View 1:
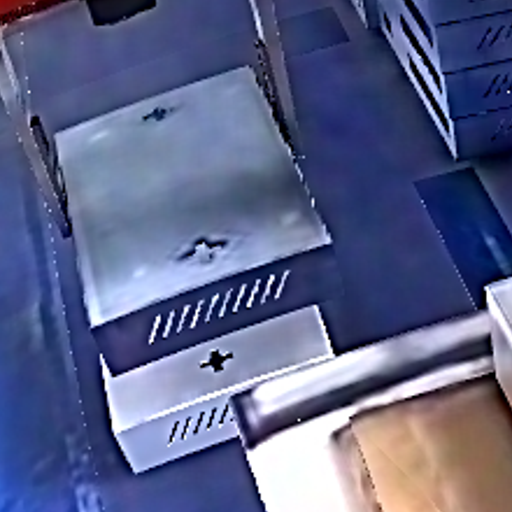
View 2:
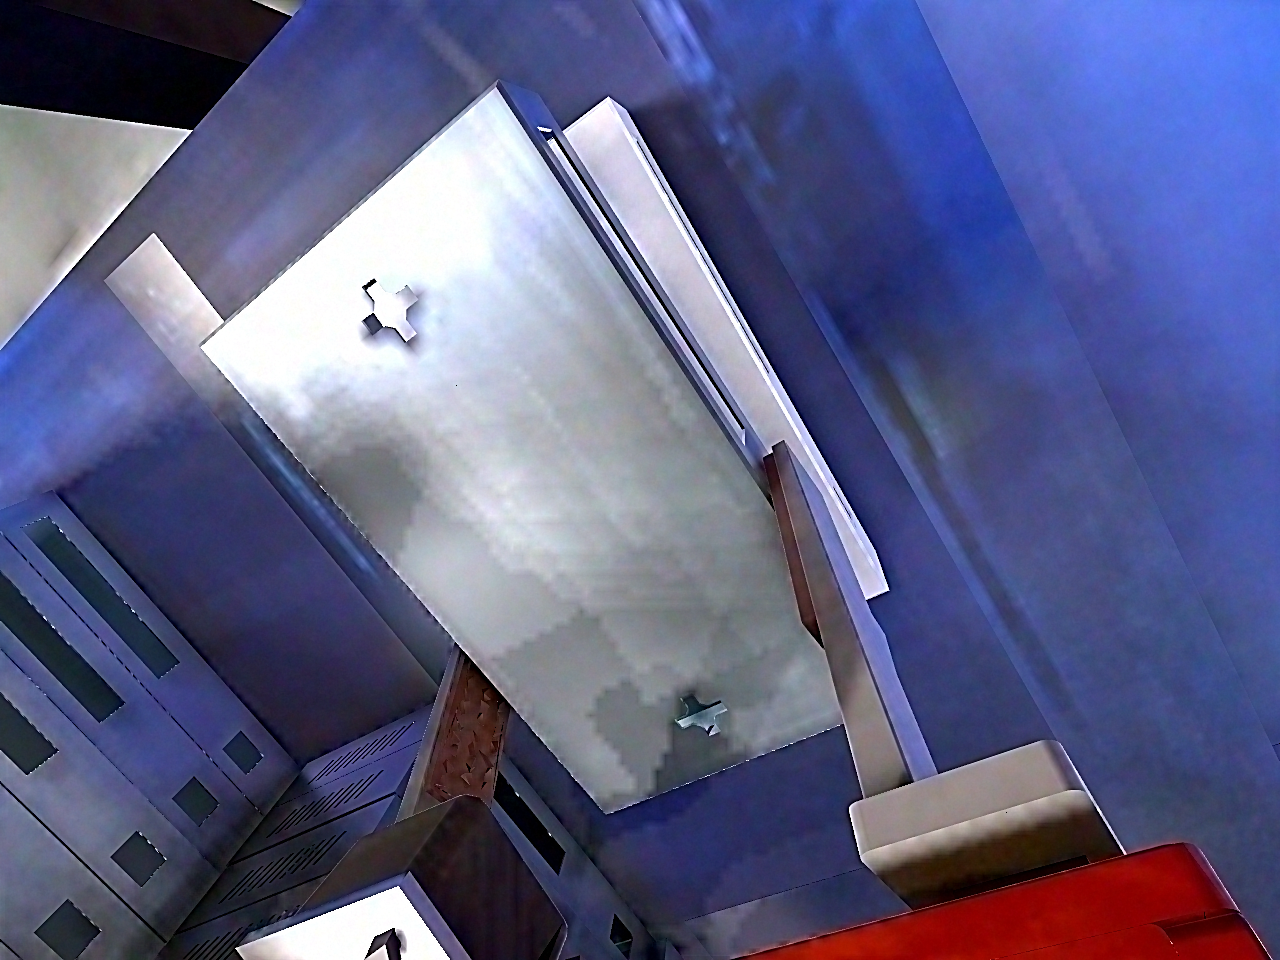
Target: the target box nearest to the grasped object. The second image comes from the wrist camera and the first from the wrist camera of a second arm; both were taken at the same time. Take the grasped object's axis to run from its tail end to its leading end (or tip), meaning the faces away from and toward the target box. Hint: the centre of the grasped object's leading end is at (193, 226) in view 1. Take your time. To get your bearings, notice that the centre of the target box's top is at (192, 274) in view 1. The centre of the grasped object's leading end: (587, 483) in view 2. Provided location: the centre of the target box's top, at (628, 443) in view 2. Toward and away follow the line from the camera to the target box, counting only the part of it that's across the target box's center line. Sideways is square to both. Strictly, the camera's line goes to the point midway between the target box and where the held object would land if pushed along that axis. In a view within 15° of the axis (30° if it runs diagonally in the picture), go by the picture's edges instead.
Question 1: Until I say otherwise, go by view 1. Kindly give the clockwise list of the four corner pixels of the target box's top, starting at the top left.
(77, 214), (263, 148), (335, 354), (112, 433)

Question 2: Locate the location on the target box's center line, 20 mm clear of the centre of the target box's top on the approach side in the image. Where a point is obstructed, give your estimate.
(180, 242)

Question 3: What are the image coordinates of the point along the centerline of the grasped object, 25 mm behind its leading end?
(178, 182)

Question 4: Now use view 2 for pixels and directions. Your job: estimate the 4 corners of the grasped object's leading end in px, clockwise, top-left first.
(270, 322), (538, 93), (884, 634), (621, 745)

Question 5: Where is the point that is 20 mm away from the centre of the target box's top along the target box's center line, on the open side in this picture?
(616, 466)

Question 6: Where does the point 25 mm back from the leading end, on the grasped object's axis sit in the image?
(566, 525)

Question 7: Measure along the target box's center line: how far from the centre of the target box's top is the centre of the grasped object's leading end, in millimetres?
26.4 mm

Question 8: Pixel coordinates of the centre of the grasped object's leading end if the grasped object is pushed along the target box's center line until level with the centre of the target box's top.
(606, 451)

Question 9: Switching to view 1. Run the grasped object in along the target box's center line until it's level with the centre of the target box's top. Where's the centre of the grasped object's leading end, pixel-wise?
(208, 269)

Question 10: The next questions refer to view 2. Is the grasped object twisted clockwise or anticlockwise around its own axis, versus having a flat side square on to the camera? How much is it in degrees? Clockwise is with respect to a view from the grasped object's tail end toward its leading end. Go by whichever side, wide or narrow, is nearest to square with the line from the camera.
clockwise, 29°

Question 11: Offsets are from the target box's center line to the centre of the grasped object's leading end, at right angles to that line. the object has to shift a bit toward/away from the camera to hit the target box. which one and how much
toward, 5.9 mm

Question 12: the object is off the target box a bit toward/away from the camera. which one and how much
away, 5.9 mm

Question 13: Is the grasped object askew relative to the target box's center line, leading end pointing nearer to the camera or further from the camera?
nearer

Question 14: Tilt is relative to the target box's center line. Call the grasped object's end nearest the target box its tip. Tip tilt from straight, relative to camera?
2° toward the camera.

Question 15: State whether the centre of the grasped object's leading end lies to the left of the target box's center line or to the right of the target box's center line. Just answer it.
left

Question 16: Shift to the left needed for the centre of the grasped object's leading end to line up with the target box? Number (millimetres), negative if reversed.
-4.4

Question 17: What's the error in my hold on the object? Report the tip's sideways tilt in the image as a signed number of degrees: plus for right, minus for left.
-2°

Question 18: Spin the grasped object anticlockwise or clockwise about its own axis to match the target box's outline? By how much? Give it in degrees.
clockwise, 2°
